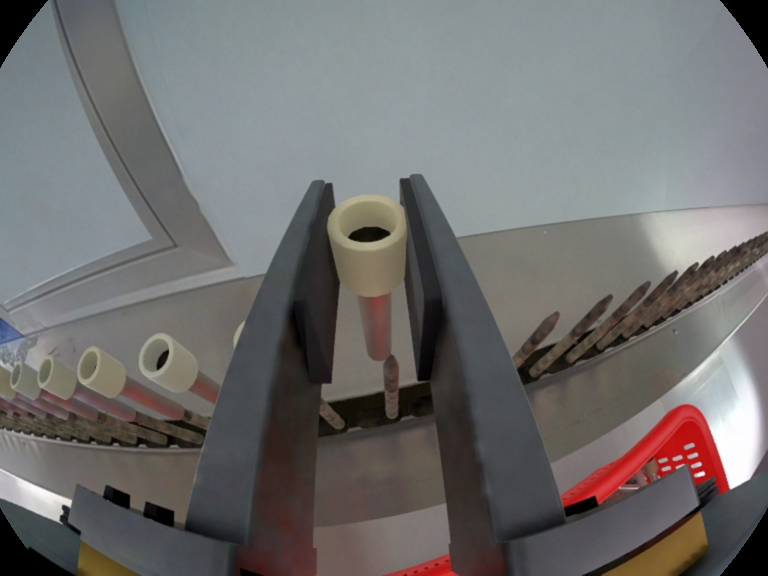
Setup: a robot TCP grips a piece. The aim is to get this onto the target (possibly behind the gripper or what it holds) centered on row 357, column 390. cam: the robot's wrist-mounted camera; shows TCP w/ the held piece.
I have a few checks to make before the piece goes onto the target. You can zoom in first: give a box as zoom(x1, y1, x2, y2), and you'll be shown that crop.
zoom(330, 300, 430, 400)
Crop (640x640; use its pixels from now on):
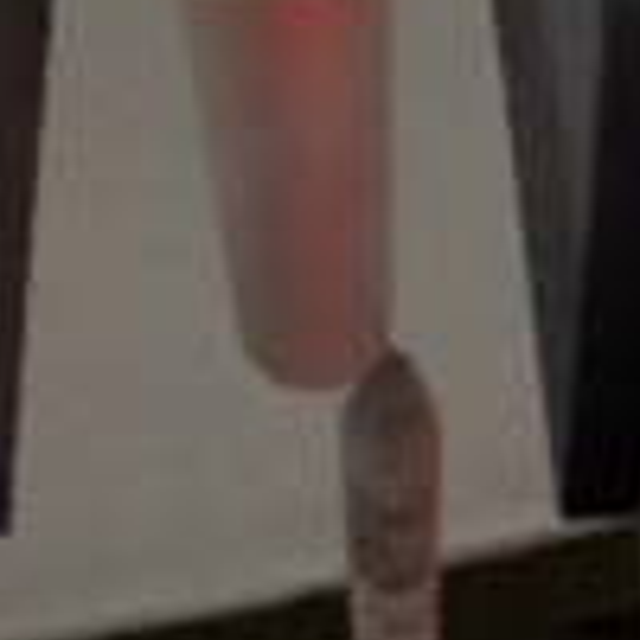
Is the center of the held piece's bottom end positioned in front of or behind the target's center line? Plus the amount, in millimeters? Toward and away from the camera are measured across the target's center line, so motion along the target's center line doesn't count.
3 mm behind
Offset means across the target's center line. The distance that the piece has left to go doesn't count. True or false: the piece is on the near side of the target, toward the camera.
False
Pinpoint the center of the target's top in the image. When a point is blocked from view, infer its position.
(389, 370)
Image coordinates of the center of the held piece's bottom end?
(315, 319)
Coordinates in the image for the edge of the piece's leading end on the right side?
(394, 314)
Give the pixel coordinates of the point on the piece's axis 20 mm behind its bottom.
(305, 208)
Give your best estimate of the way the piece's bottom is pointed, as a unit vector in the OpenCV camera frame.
[0.02, 0.56, 0.83]
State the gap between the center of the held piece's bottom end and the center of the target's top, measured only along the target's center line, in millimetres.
4
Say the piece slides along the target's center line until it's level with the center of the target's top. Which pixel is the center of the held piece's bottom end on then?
(317, 341)
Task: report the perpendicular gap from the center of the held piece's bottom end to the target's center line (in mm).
6
